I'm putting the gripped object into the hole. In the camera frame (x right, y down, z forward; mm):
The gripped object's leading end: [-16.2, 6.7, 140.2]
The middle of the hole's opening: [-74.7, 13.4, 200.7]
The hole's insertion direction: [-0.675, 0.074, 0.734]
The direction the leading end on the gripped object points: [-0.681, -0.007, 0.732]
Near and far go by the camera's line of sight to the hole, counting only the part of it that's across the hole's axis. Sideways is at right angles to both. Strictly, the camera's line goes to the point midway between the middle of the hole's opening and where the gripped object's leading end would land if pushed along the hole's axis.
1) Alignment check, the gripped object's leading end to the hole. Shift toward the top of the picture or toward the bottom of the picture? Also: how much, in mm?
0.4 mm down
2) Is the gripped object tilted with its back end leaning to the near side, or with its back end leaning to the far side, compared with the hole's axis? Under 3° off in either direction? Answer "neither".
neither
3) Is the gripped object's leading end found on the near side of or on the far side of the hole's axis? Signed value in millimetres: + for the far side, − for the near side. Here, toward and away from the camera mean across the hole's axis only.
+2.1
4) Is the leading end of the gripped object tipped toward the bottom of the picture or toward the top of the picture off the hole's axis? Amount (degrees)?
5° up
